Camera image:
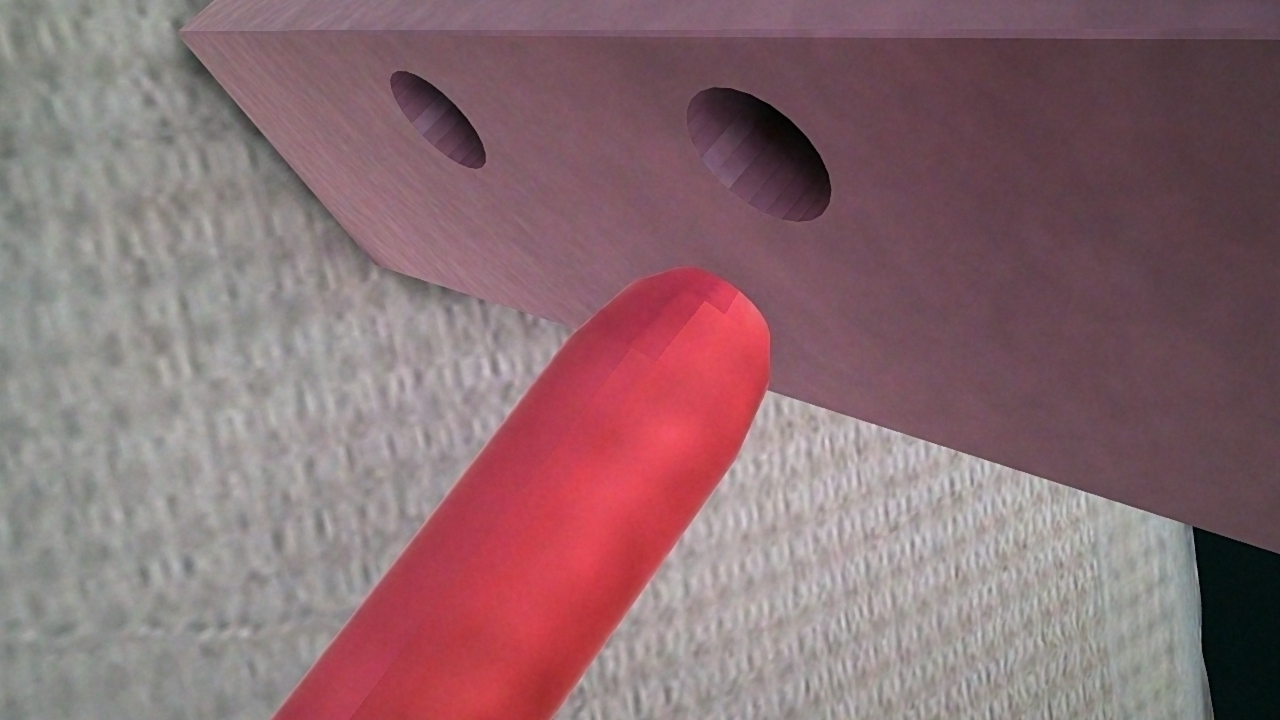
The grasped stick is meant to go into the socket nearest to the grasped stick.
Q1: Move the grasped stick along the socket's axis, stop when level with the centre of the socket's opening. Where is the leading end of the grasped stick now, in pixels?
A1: (849, 147)
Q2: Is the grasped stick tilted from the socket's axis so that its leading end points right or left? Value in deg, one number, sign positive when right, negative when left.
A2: -1
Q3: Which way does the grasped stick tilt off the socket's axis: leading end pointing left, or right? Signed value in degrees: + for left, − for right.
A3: 1
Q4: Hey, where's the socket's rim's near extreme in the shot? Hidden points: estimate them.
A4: (787, 116)
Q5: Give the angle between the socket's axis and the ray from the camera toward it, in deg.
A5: 59°
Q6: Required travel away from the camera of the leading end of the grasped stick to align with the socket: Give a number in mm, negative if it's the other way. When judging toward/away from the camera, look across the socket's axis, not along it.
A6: 10.1
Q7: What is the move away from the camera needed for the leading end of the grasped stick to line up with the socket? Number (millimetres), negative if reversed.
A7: 10.1
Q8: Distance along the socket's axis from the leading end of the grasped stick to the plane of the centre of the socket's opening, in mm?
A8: 18.3 mm
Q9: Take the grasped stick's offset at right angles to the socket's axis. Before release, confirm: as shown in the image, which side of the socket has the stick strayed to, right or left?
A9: Right
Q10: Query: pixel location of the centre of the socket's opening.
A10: (757, 157)
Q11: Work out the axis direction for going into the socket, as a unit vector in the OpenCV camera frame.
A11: [0.60, -0.73, 0.33]
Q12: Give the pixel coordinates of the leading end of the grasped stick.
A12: (718, 309)
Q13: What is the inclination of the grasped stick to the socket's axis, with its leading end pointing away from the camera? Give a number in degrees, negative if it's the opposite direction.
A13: 3
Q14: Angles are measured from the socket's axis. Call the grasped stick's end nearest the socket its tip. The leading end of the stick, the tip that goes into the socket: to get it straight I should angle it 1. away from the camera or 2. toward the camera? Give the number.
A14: 2
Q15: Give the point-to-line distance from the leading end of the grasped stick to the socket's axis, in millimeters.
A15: 11.5 mm
